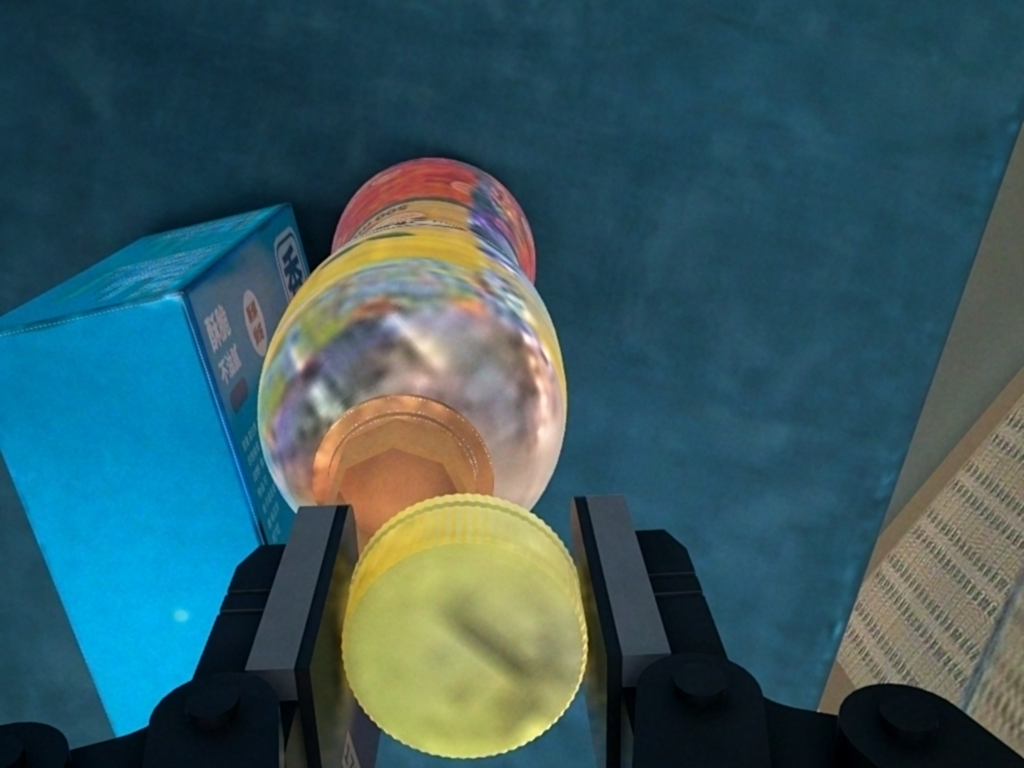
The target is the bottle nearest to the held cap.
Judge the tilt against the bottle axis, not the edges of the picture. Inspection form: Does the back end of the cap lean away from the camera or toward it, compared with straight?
The back end leans 3° toward the camera.

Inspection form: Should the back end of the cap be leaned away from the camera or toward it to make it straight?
The back end should be leaned 3° away from the camera.

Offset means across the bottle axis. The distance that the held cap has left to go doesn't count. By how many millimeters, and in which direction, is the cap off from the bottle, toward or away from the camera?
4.5 mm toward the camera

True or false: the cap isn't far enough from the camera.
True

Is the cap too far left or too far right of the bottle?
right

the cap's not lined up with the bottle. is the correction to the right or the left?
to the left

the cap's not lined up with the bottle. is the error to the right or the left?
to the right
